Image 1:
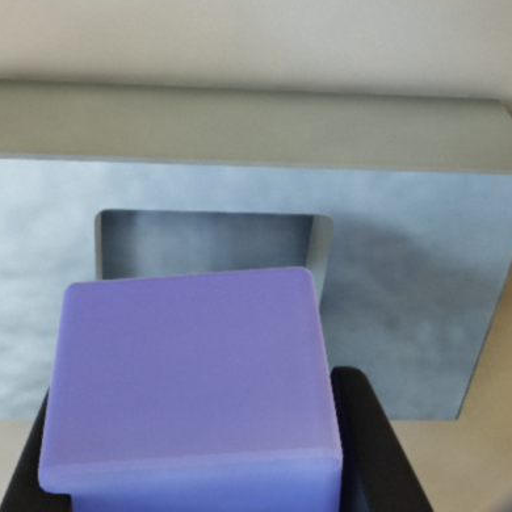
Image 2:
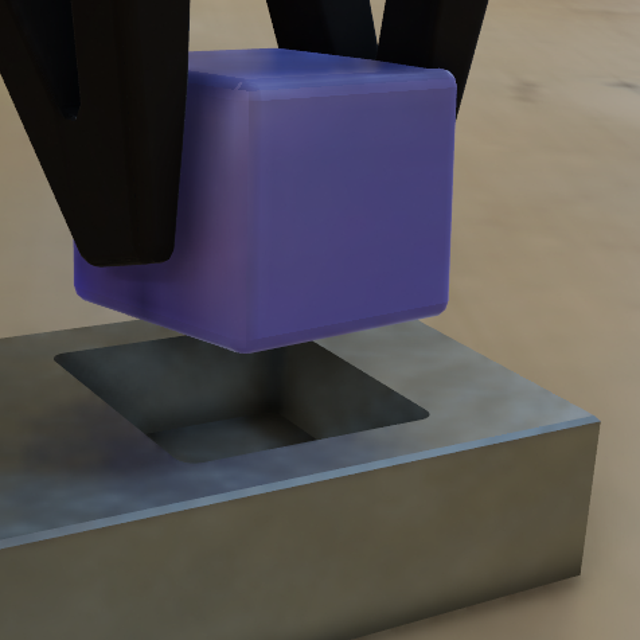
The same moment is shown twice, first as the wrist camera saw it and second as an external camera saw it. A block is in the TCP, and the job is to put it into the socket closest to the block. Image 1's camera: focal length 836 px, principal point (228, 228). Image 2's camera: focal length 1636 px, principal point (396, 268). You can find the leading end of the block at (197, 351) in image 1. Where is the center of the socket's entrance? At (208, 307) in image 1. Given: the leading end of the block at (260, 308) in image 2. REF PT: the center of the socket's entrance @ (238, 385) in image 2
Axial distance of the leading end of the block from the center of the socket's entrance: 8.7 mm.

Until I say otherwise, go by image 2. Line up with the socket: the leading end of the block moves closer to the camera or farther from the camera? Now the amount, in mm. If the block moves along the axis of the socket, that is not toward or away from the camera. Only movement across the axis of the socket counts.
Closer, 0.6 mm
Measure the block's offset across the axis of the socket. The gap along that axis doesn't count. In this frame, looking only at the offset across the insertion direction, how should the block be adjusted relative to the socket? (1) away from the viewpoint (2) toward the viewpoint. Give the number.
2
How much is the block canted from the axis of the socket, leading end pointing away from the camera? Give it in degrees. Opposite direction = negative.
-5.4
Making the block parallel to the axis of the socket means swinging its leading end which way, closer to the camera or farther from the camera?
Farther
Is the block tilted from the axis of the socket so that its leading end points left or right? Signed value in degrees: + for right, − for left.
2.8
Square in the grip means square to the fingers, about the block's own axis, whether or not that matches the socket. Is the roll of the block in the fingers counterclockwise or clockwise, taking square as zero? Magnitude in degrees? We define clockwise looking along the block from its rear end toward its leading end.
Counterclockwise, 7.5°
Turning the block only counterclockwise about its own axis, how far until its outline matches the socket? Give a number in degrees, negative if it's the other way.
-7.8
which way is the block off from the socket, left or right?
right
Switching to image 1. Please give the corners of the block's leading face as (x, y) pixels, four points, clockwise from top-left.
(61, 276), (311, 258), (308, 413), (103, 427)
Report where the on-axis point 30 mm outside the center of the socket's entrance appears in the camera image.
(220, 498)
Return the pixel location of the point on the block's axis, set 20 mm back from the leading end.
(200, 496)
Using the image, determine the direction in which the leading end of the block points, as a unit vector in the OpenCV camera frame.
[-0.04, -0.68, 0.73]
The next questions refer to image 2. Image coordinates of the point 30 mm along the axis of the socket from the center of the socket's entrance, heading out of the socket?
(255, 112)
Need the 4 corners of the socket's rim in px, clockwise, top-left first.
(47, 355), (281, 321), (437, 416), (184, 466)
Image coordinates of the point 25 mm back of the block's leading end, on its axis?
(263, 73)
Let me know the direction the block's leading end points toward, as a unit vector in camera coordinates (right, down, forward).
[-0.03, 0.98, 0.21]
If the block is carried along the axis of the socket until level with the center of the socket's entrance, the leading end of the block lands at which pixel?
(255, 384)
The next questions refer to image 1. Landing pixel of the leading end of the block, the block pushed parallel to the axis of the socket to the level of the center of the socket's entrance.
(195, 305)
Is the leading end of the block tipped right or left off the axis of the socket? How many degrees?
Right, 1.0°
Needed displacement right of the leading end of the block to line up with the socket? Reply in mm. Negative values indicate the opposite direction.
1.8
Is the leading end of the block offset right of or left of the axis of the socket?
Left
